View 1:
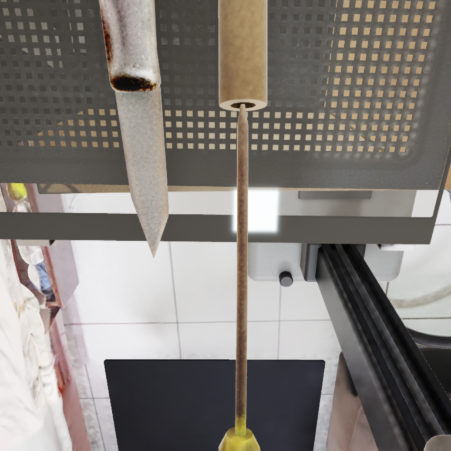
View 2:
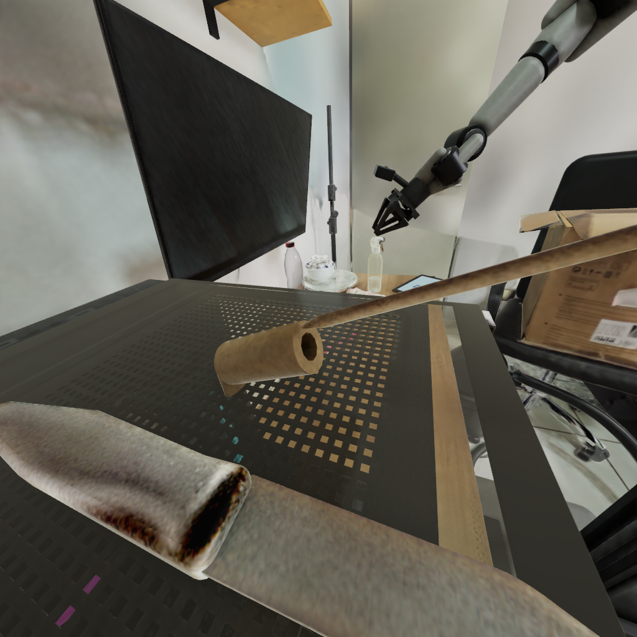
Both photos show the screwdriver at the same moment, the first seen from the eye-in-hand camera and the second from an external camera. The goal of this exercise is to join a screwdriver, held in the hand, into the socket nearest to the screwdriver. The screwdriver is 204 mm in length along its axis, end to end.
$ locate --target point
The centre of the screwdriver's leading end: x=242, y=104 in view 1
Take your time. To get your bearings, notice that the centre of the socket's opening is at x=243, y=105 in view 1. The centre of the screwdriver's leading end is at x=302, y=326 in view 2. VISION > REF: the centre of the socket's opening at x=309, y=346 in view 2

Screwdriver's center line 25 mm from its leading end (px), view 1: x=242, y=171
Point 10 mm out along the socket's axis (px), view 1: x=243, y=131
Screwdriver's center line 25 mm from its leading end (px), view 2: x=373, y=307
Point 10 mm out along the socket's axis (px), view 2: x=334, y=341
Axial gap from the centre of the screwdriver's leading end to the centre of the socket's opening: 1.7 mm
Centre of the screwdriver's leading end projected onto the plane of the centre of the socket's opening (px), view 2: x=298, y=327
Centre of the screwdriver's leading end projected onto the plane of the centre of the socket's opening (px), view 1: x=242, y=99
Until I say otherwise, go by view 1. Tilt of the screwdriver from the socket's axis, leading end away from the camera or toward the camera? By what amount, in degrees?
0°
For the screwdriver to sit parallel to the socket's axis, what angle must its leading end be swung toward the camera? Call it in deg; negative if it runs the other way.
0
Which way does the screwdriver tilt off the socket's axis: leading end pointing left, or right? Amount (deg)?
1° right
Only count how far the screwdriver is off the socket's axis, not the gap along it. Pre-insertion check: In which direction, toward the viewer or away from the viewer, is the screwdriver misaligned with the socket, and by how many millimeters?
Toward the viewer, 8.2 mm
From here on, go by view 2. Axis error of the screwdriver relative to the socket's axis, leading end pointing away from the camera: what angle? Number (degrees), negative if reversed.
1
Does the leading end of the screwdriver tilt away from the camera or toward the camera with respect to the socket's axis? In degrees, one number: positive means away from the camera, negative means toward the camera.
1
